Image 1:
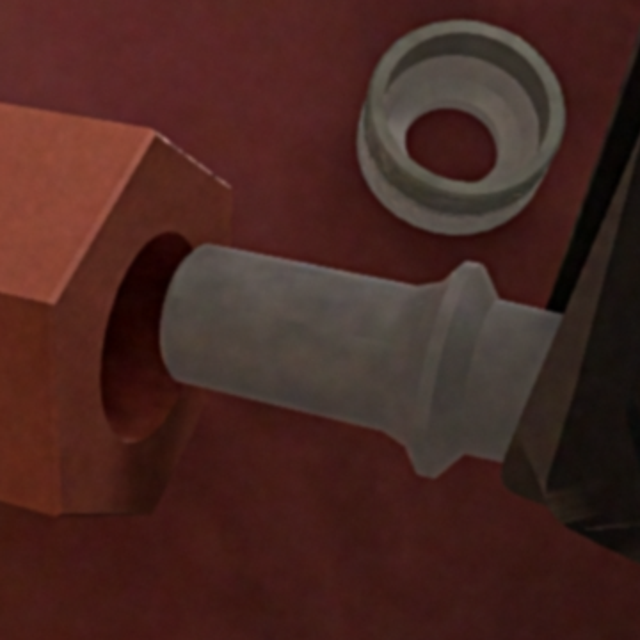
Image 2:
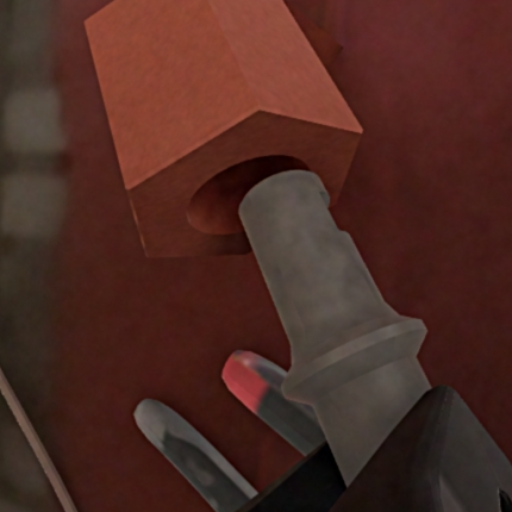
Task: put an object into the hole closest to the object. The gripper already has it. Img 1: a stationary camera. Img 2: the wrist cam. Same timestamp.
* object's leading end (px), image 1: (188, 311)
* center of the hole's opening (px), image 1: (154, 338)
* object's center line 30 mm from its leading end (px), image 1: (436, 367)
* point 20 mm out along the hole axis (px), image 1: (317, 375)
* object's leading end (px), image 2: (278, 194)
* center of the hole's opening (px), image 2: (251, 198)
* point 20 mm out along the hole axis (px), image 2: (290, 293)
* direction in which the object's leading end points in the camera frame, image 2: [-0.38, -0.79, 0.49]
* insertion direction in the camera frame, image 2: [-0.37, -0.78, 0.50]
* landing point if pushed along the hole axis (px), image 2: (274, 186)
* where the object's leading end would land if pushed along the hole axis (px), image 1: (173, 308)
